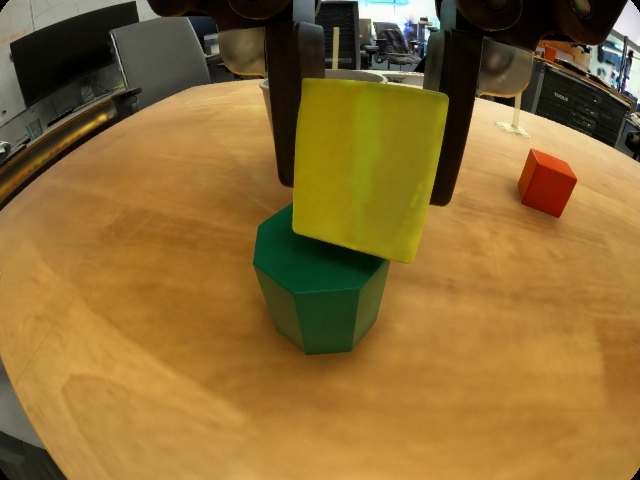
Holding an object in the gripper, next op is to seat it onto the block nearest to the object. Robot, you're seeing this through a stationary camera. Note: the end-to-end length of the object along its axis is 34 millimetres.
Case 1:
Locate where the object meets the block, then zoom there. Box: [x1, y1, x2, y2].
[230, 60, 560, 390]
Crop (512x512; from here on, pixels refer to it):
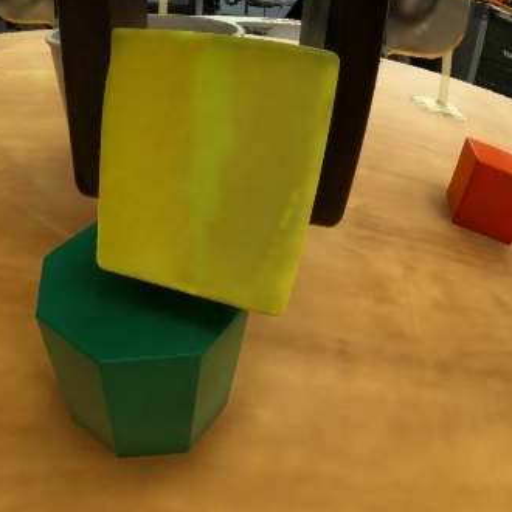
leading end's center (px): (195, 252)
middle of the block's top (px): (140, 274)
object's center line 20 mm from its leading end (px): (210, 133)
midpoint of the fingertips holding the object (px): (210, 184)
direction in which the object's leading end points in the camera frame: [-0.07, 0.86, 0.50]
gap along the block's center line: 6 mm
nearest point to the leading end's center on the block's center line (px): (139, 247)
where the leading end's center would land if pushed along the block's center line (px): (193, 279)
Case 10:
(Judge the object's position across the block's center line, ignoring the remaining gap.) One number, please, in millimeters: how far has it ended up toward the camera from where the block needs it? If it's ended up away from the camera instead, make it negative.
+1 mm
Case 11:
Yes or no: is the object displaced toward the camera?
Yes
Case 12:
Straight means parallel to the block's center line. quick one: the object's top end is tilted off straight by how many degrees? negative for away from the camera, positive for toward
-14°
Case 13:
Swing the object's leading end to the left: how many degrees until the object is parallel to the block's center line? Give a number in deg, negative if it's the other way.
-5
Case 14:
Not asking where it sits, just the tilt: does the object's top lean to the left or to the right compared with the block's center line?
right
